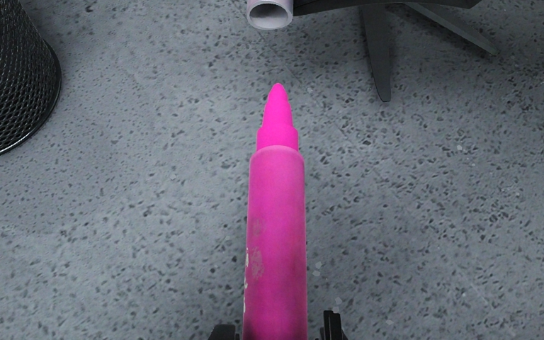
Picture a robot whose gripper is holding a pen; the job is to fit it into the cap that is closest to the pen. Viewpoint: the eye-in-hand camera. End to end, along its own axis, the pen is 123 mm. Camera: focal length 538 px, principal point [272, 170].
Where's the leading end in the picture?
[278, 84]
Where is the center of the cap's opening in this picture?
[268, 16]
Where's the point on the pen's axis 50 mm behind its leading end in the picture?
[276, 246]
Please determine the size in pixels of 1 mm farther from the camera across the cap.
2.0
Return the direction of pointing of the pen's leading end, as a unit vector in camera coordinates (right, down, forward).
[0.01, -0.89, 0.46]
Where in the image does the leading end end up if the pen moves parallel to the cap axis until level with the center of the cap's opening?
[281, 6]
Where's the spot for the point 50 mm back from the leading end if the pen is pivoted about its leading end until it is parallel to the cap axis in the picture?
[271, 251]
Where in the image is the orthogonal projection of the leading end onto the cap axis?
[265, 92]
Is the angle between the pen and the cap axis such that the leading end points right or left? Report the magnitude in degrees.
Left, 1.2°
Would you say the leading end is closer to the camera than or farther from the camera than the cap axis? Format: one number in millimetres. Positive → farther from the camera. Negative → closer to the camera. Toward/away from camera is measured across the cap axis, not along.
-5.1
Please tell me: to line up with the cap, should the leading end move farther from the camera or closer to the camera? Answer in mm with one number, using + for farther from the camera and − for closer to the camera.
5.1
